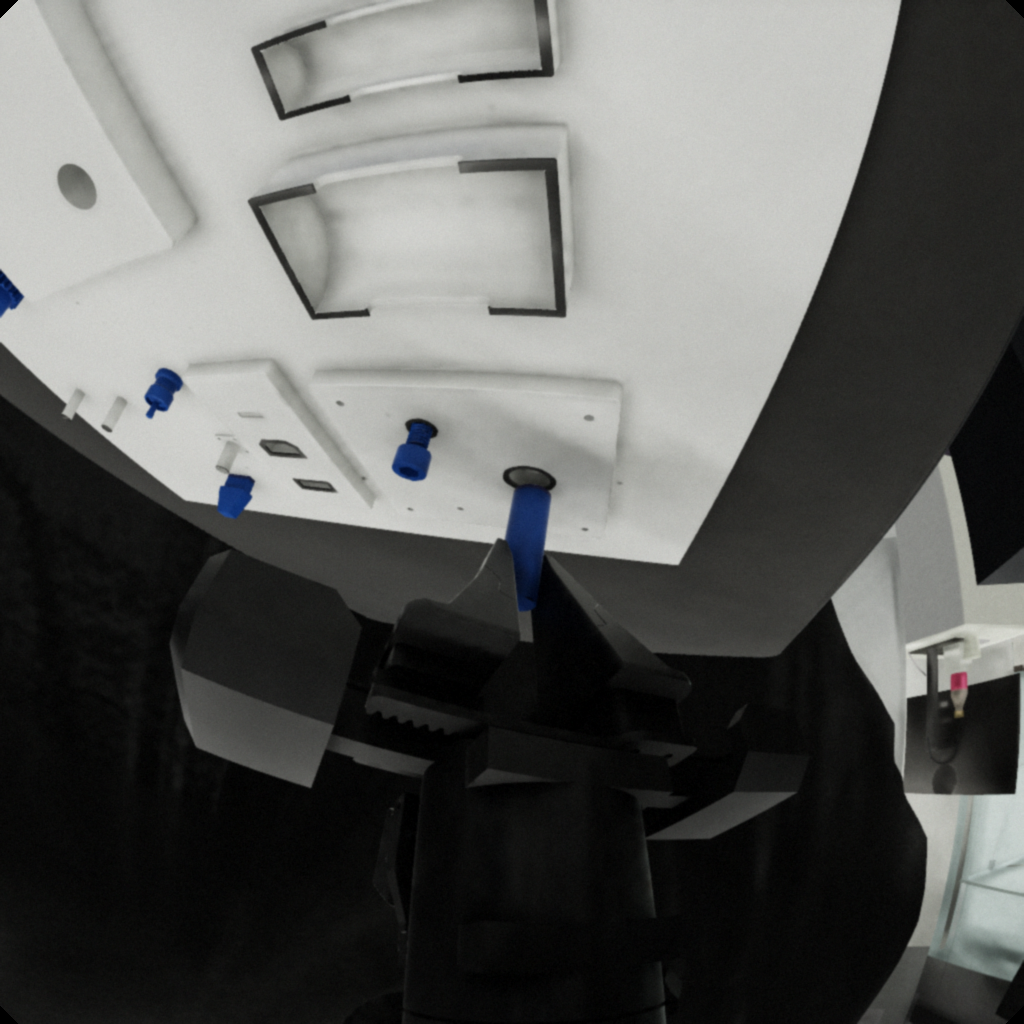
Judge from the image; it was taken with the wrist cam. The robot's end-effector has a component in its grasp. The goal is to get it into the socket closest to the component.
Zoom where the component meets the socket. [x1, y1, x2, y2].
[430, 450, 630, 650]
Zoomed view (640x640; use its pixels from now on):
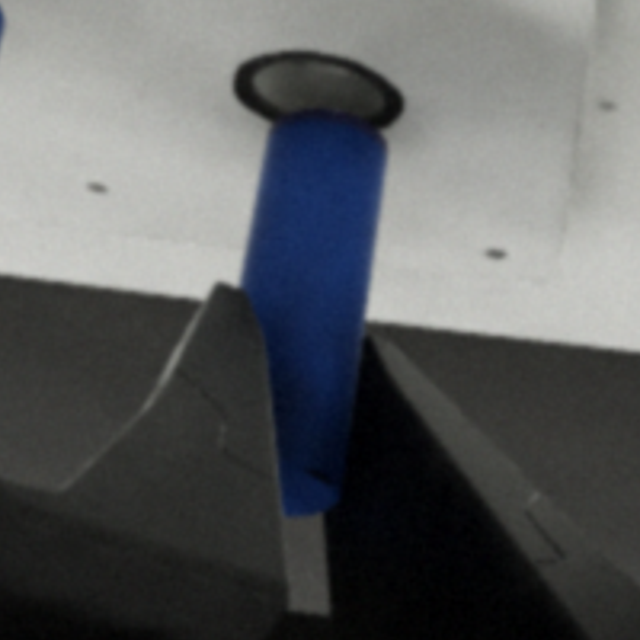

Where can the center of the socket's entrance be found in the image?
(318, 95)

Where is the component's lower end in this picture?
(328, 142)

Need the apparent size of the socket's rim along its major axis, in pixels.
135

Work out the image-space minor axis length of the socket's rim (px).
63

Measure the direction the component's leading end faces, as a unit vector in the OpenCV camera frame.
[0.16, -0.82, 0.55]

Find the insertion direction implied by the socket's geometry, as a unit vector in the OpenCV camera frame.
[0.17, -0.90, 0.40]

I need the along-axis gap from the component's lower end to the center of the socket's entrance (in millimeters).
2

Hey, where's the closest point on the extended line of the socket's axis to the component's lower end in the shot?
(315, 111)

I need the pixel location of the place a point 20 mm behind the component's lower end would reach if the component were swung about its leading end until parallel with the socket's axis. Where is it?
(303, 282)

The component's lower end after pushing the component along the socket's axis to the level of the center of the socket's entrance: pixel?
(330, 127)

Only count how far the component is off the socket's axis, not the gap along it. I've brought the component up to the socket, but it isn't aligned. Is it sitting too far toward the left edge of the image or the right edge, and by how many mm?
The right edge, 2 mm

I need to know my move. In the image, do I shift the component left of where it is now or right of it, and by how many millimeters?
Left of it, 2 mm

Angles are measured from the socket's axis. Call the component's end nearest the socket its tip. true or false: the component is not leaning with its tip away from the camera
false

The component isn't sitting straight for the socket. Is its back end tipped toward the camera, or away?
Toward

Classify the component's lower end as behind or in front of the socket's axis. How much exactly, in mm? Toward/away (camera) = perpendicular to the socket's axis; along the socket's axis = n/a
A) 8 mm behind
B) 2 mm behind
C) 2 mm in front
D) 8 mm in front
A

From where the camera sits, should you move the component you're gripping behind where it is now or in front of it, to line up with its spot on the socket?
In front

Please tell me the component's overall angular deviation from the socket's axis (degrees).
9
